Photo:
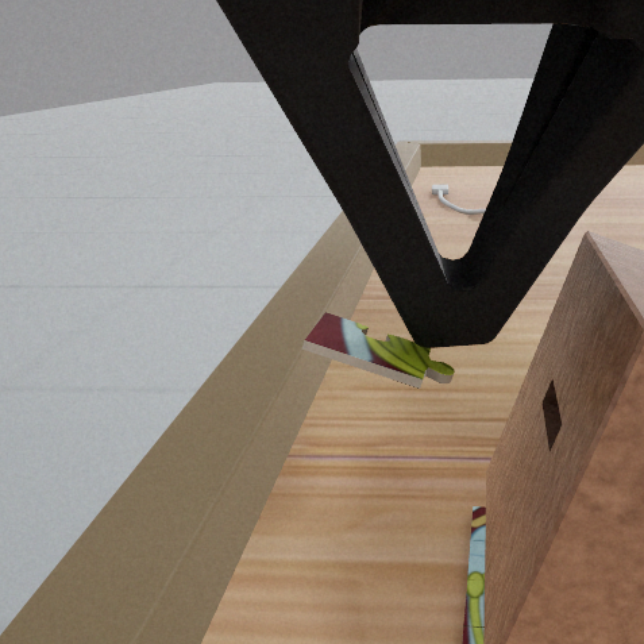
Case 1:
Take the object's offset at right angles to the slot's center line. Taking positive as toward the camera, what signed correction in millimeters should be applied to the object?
+4.7 mm

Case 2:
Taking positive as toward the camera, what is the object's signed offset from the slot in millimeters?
-4.7 mm

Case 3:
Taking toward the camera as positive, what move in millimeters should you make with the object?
4.7 mm
